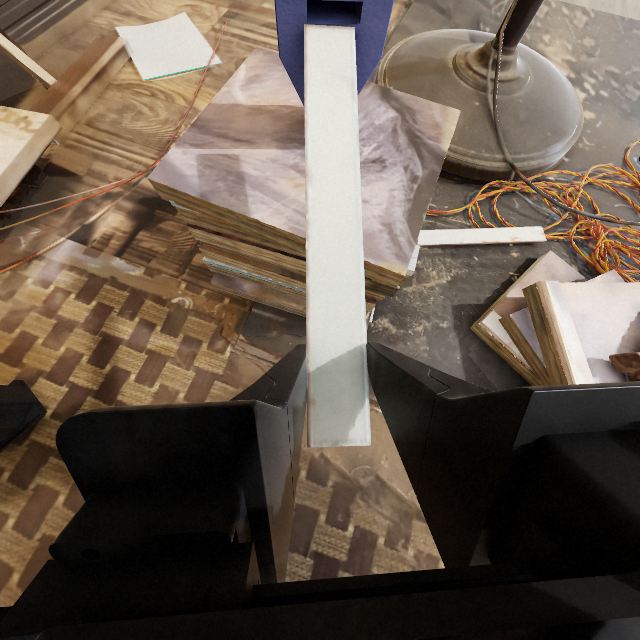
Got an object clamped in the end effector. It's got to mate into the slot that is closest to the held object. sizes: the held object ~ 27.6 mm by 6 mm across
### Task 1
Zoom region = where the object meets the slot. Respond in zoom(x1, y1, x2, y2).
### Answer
zoom(220, 0, 460, 240)
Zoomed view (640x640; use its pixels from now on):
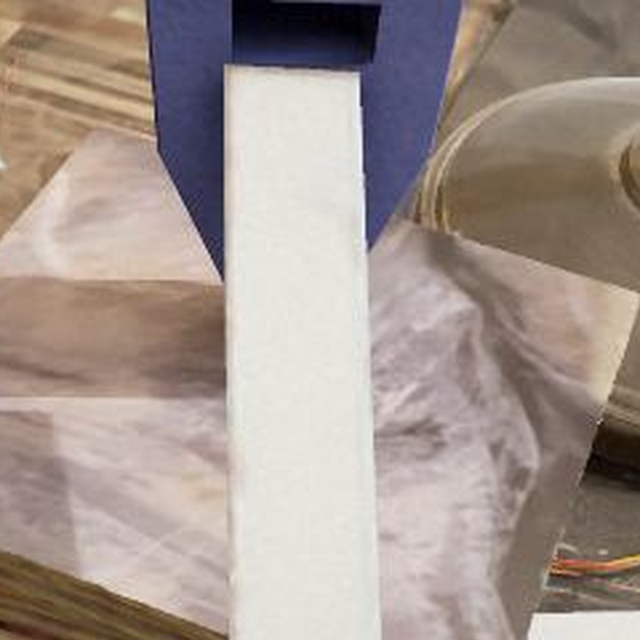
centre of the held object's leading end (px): [290, 87]
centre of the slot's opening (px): [305, 34]
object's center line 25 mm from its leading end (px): [292, 191]
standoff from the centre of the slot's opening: 7.2 mm
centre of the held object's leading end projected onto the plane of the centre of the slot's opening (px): [287, 67]
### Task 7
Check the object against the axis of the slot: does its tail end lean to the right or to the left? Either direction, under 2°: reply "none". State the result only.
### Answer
left
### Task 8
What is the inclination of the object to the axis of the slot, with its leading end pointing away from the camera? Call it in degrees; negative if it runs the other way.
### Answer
-9
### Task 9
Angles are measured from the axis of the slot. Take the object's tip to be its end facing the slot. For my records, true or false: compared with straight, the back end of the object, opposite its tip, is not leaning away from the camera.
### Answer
False
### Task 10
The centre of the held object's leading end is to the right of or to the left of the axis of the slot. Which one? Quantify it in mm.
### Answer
left, 4.8 mm
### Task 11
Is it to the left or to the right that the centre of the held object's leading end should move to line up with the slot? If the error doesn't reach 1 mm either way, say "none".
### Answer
right
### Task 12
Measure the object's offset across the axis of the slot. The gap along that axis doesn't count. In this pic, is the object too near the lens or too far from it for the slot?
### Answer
Too far
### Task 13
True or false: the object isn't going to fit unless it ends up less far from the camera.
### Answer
True
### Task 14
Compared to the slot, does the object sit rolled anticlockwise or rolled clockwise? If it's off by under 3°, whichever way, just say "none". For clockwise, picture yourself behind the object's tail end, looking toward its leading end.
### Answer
none
